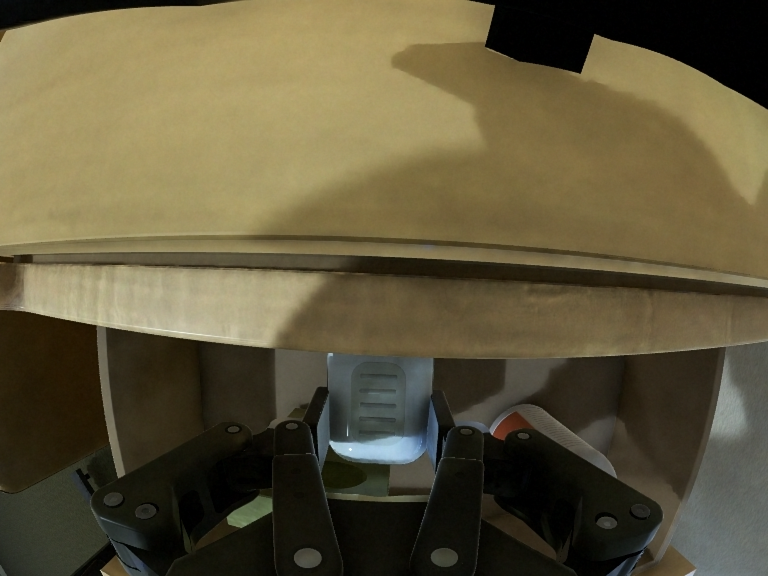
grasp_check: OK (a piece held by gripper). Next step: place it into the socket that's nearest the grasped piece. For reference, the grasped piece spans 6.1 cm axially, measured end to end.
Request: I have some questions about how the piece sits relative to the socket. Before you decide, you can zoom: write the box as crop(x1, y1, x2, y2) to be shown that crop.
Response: crop(150, 190, 520, 560)
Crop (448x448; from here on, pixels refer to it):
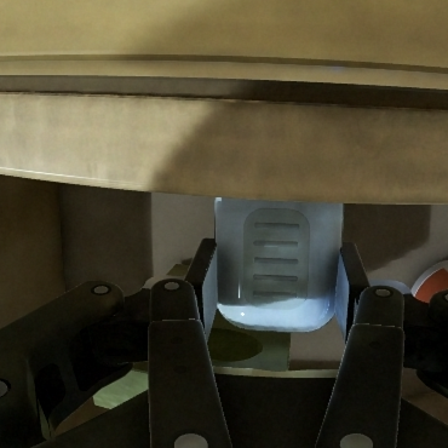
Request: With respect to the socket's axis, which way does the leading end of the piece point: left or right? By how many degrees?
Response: right, 1.0 degrees
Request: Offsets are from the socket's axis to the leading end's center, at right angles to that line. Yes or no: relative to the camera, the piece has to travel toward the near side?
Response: Yes
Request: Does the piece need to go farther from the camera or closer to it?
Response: Closer to the camera, by 4.2 mm.
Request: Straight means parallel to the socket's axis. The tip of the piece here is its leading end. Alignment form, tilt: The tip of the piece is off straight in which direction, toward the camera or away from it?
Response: The tip is off straight by 4.1° toward the camera.
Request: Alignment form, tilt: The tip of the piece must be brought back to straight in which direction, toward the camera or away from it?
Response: The tip must be brought back 4.1° away from the camera.
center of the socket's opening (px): (197,341)
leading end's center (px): (275,329)
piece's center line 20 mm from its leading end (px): (277,280)
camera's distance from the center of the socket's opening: 15.6 cm
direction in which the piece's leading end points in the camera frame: [-0.03, 1.00, -0.08]
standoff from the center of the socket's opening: 3.8 mm
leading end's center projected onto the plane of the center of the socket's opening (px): (275,338)
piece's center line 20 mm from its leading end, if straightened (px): (278,282)
